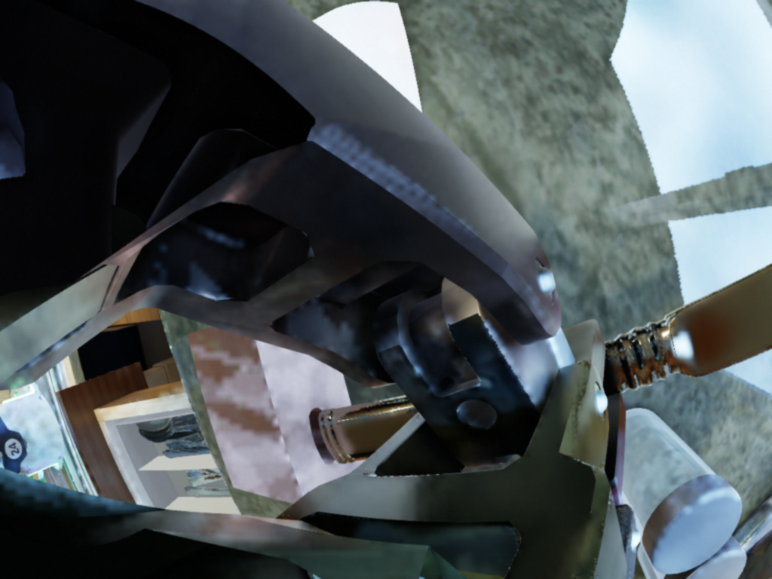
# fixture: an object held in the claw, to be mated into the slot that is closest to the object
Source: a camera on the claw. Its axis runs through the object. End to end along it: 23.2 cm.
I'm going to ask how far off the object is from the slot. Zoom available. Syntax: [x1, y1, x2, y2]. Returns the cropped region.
[270, 340, 410, 480]
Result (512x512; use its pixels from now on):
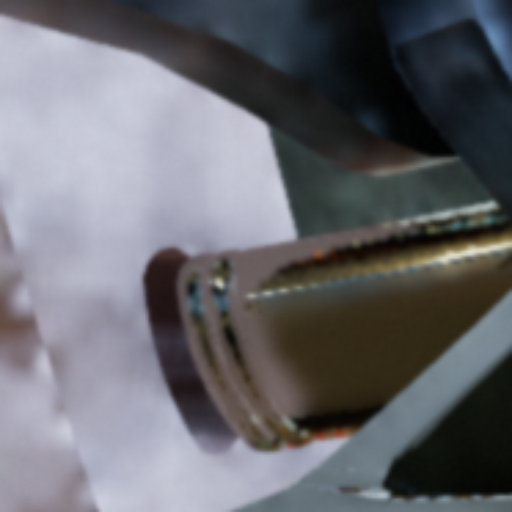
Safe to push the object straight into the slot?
Not yet. Swing the object's rear end 7° toward the bottom of the picture and 3° away from the viewer, pivoting on its leading end. Then slide it straight in.
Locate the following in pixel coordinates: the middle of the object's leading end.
[217, 357]
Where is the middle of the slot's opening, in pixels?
[194, 352]
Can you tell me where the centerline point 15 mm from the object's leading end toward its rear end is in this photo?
[329, 338]
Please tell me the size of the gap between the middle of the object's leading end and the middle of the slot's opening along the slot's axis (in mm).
3.4
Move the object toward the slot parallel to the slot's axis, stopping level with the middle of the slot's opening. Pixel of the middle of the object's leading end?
[192, 356]
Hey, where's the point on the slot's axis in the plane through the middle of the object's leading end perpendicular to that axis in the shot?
[219, 353]
